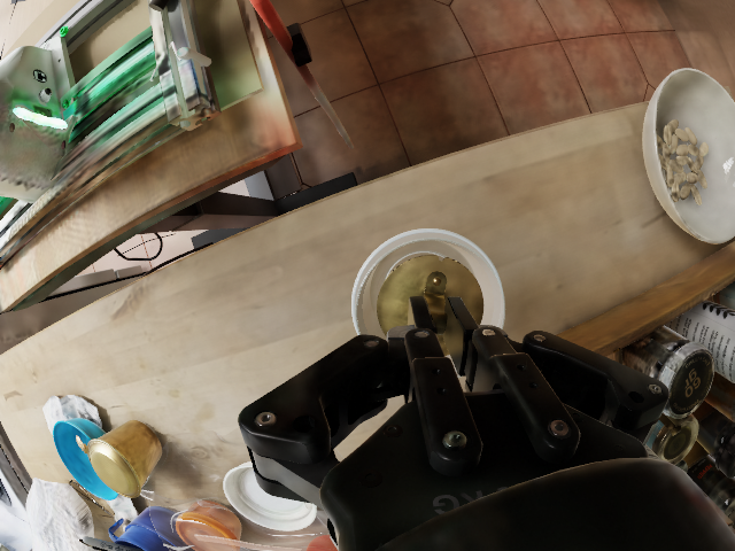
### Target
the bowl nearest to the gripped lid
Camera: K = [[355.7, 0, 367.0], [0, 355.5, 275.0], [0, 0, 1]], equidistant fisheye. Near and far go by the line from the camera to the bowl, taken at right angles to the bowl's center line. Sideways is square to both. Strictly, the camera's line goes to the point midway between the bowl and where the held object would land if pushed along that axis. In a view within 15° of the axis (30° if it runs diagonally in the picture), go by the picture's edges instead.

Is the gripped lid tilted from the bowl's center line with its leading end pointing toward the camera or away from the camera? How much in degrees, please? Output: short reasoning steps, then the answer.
Leading end at [430, 308]
20 mm back along its center line: [433, 318]
If it were straight, that would be at [433, 317]
The difference has a component of 0.6 px away from the camera
At about 1.91 px/mm, that's 0.6 / 1.91 = 0.3 mm
Its back end leans asin(0.3 / 20) = 1° that way, so its leading end points toward the camera
=> toward, 1°
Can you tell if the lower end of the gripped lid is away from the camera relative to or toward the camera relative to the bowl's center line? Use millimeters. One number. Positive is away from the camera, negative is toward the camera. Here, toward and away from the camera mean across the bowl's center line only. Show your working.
Leading end at [430, 308], bowl at [431, 315]
Gap along the axis ≈ 1.3 mm
Pushed straight in, it lands at [430, 307]
Its miss has a component of 7.5 px toward the camera
Scale that way ≈ 1.72 px/mm
Offset = 7.5 / 1.72 = 4.4 mm
=> -4.4
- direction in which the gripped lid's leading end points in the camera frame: [0.11, -0.18, 0.98]
